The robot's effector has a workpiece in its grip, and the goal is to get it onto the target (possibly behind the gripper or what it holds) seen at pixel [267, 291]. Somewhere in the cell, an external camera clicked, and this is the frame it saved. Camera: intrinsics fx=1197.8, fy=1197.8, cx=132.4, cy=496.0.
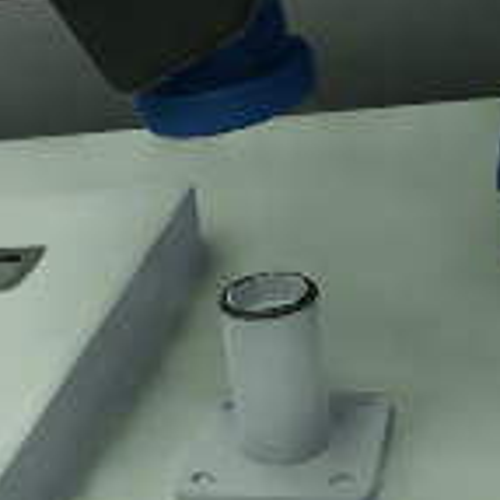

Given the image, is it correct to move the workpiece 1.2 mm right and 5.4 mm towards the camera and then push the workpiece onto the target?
No. Swing the workpiece's tail end 4° right, pivoting on its leading end. Then make that move, and slide it straight on.
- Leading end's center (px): (228, 105)
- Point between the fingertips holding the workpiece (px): (218, 24)
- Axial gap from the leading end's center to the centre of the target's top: 14.4 mm
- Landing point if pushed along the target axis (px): (250, 268)
